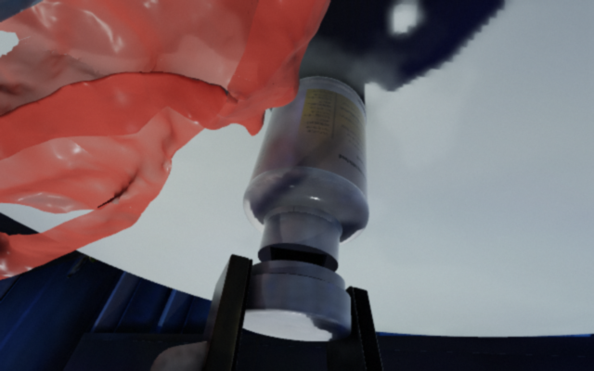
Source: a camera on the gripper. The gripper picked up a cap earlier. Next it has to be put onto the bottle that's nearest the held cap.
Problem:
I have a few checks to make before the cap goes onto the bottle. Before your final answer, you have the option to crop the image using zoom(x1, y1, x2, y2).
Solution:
zoom(200, 191, 380, 371)
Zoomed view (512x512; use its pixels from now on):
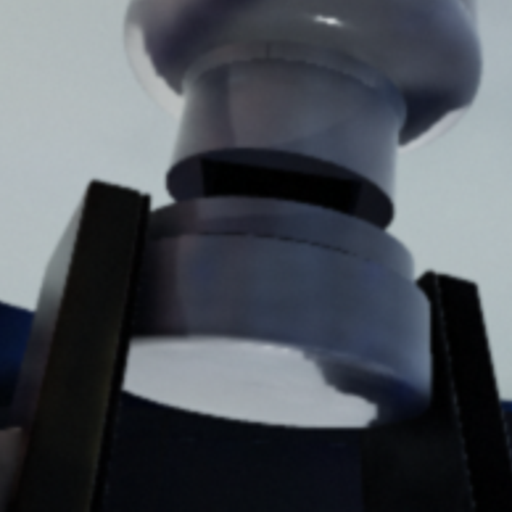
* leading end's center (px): x=271, y=257
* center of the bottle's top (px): x=278, y=202
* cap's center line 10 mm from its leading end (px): x=262, y=339
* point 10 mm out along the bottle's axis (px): x=267, y=275
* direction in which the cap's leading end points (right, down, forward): [0.11, -0.77, 0.63]
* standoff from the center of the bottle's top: 8.5 mm
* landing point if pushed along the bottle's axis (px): x=281, y=194
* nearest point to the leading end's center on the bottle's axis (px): x=269, y=263
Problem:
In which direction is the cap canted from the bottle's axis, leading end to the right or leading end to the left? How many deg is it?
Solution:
2 degrees left
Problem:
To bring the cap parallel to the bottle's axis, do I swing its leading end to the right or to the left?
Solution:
right
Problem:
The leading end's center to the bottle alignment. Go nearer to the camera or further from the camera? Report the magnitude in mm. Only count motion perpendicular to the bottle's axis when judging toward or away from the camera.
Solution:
2.6 mm further
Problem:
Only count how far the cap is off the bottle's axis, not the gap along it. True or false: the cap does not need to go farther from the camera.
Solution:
False
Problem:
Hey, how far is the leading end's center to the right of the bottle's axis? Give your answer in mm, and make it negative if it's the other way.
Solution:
0.2
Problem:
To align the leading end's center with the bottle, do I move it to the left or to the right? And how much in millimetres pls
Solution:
0.2 mm left
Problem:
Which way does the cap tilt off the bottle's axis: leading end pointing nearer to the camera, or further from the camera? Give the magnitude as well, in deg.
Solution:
1 degree further
